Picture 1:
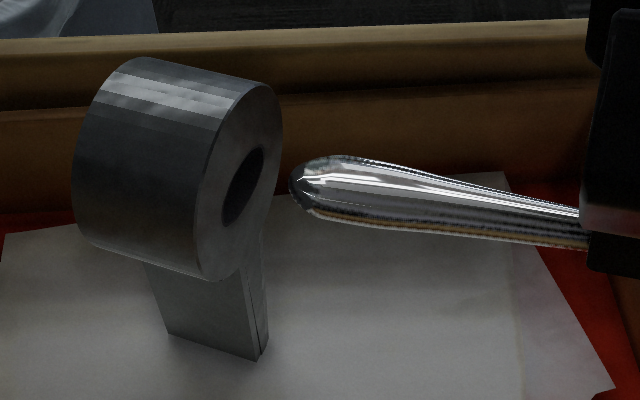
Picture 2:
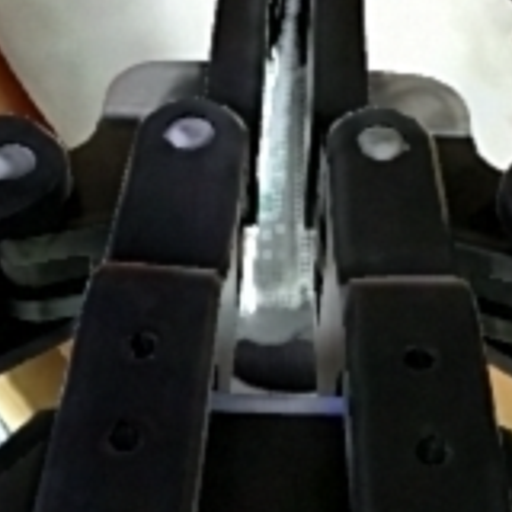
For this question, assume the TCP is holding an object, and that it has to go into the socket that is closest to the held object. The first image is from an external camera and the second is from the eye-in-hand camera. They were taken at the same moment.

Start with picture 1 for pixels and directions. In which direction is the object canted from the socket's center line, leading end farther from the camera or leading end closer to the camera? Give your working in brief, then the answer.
If it were straight, the object would be seen about 73° from end-on
It's seen about 69° from end-on
Its tail end leans 73 - 69 = 4° closer to the camera, so its leading end points farther from the camera
Final answer: farther

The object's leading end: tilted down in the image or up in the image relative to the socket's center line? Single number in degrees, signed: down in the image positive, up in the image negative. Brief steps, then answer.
Leading end at [289, 178]
50 mm back along its center line: [473, 213]
If it were straight, that would be at [472, 225]
The difference has a component of 11.6 px up in the image
At about 3.98 px/mm, that's 11.6 / 3.98 = 2.9 mm
Its tail end leans asin(2.9 / 50) = 3° that way, so its leading end points down in the image
Final answer: +3
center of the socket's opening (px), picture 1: [244, 184]
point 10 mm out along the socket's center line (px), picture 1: [277, 193]
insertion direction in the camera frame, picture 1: [-0.94, -0.25, 0.25]
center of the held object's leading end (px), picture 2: [267, 337]
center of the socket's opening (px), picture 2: [283, 364]
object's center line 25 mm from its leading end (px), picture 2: [271, 262]
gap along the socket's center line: 12.2 mm
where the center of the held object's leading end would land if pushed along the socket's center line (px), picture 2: [264, 372]
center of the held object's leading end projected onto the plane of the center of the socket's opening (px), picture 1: [248, 167]
